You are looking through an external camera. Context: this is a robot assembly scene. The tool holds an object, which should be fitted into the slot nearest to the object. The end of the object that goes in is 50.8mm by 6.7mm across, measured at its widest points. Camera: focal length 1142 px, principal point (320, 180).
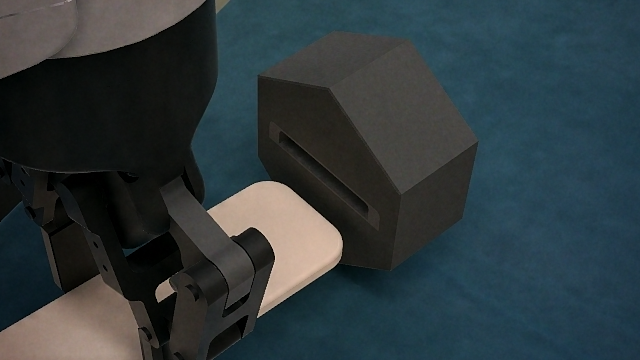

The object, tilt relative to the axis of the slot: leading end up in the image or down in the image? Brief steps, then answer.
Leading end at (312, 211)
50 mm back along its center line: (216, 270)
If it were straight, that would be at (216, 275)
The difference has a component of 4.0 px up in the image
At about 2.6 px/mm, that's 4.0 / 2.6 = 1.5 mm
Its rear end leans asin(1.5 / 50) = 2° that way, so its leading end points down in the image
So: down
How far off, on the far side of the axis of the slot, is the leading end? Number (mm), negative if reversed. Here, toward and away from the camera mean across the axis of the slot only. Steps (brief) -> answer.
Leading end at (312, 211), slot at (322, 173)
Gap along the axis ≈ 6.4 mm
Pushed straight in, it lands at (324, 203)
Its miss has a component of 14.9 px away from the camera
Scale that way ≈ 1.14 px/mm
Offset = 14.9 / 1.14 = 13.1 mm
So: 13.1
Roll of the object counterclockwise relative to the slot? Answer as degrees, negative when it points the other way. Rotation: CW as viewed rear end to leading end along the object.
1
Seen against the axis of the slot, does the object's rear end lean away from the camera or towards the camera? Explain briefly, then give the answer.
Leading end at (312, 211)
50 mm back along its center line: (216, 270)
If it were straight, that would be at (216, 275)
The difference has a component of 2.7 px towards the camera
At about 0.93 px/mm, that's 2.7 / 0.93 = 2.9 mm
Its rear end leans asin(2.9 / 50) = 3° that way, so its leading end points away from the camera
So: towards
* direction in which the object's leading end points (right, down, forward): [0.73, -0.44, 0.51]
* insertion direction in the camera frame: [0.74, -0.49, 0.46]
